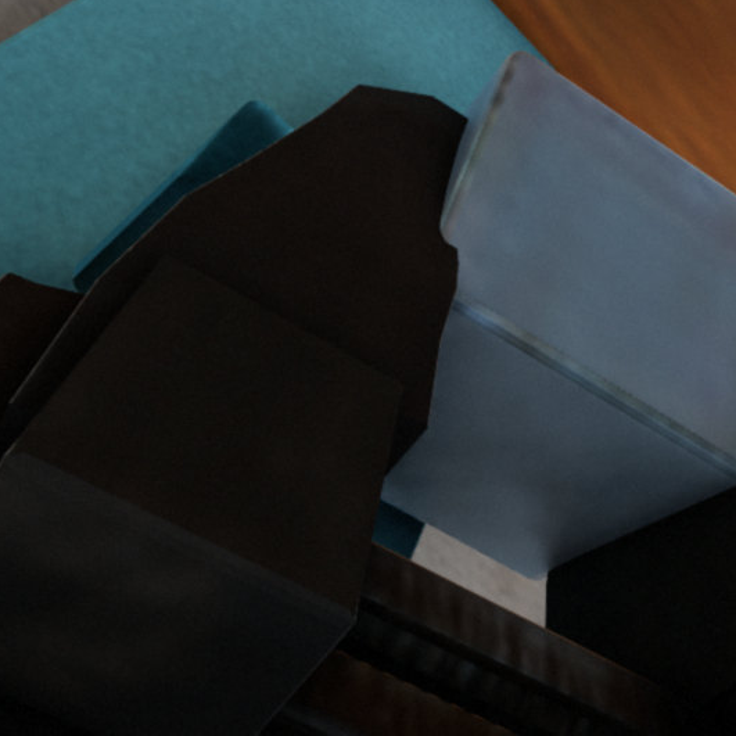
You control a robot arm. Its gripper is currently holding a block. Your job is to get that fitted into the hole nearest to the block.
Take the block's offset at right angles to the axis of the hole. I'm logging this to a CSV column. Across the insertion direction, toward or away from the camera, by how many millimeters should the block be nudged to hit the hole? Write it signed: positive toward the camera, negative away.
7

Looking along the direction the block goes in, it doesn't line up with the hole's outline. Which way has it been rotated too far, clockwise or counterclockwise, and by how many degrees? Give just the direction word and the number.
counterclockwise 6.0

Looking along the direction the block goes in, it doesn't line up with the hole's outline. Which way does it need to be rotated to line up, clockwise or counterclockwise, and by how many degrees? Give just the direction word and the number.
clockwise 6.0

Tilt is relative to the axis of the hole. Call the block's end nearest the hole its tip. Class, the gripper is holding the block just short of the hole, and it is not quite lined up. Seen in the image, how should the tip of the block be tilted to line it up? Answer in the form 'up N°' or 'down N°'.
up 9.1°

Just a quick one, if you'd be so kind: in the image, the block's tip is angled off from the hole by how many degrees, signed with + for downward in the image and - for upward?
+9.1°

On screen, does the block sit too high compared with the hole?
No

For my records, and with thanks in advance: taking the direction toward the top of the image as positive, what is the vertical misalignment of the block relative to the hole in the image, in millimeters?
-18 mm

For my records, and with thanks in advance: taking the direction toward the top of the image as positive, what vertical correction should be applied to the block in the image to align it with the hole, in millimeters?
+18 mm

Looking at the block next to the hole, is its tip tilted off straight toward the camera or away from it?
Its tip is tilted off away from the camera.

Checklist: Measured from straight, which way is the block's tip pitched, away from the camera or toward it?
The tip is pitched 5.7° away from the camera.
